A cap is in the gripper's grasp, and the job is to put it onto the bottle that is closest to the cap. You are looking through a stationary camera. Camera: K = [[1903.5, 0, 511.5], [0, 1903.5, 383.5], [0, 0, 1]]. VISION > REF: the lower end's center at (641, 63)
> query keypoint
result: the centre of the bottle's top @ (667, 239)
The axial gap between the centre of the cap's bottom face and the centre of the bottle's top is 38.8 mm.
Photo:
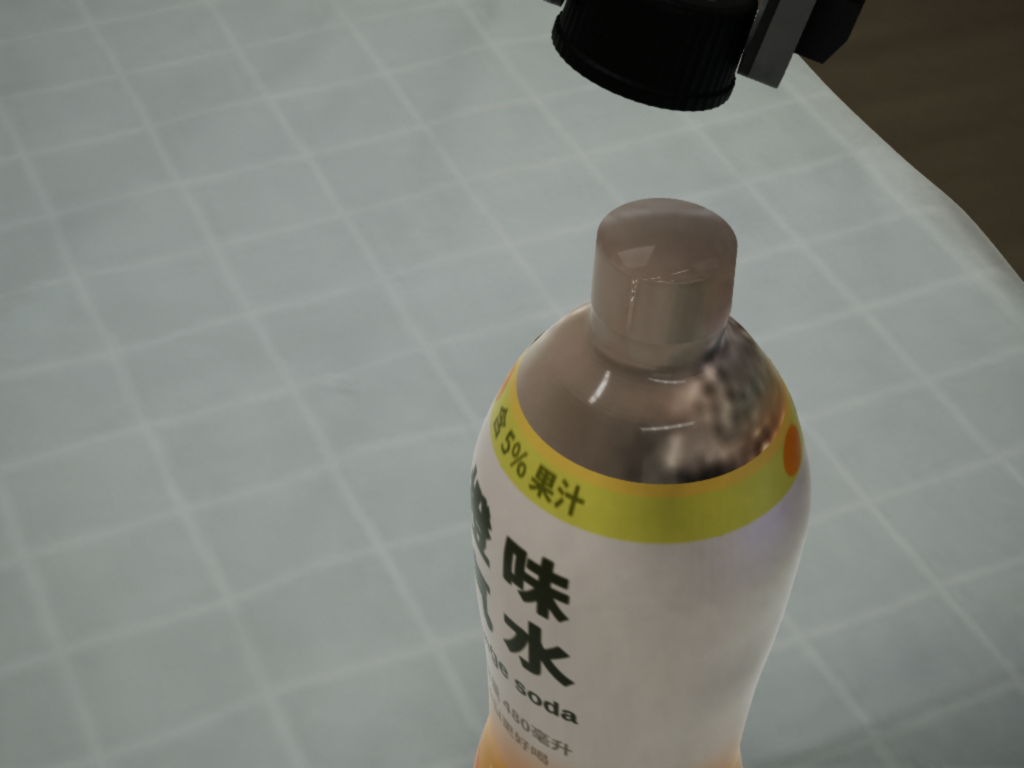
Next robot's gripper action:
Tilt the cap's tail end 13 degrees left and 9 degrees towards the camera, pivoting on its lower end. Shift the cap 8 mm right and 5 mm away from the camera. Then slide it straight on.
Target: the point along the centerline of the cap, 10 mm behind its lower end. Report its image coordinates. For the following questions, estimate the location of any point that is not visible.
(661, 7)
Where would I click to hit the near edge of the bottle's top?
(663, 284)
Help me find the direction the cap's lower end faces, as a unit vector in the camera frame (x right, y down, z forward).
[-0.29, 0.79, 0.55]
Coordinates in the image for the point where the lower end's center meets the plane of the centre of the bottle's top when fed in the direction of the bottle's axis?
(622, 253)
